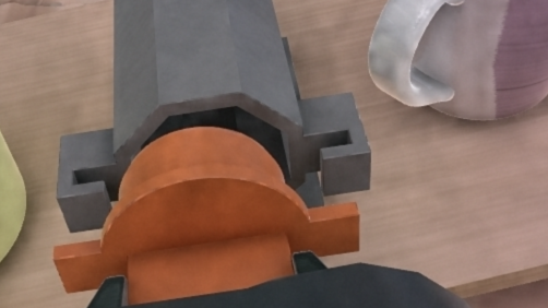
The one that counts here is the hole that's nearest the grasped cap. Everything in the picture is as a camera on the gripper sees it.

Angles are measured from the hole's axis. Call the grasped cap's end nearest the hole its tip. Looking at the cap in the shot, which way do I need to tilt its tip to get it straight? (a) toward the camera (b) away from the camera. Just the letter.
a
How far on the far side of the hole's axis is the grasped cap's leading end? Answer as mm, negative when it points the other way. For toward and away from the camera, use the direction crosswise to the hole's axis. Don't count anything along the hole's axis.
-11.3
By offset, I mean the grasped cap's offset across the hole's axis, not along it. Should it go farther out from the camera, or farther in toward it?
Farther out from the camera, 11.3 mm.
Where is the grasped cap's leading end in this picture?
(201, 185)
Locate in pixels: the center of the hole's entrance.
(212, 169)
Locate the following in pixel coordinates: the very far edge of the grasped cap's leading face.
(207, 237)
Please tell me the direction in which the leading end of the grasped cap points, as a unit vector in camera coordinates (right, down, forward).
[-0.07, -0.68, 0.73]
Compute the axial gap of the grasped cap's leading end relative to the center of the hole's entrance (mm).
16.2 mm
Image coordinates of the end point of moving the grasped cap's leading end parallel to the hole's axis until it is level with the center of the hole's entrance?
(196, 138)
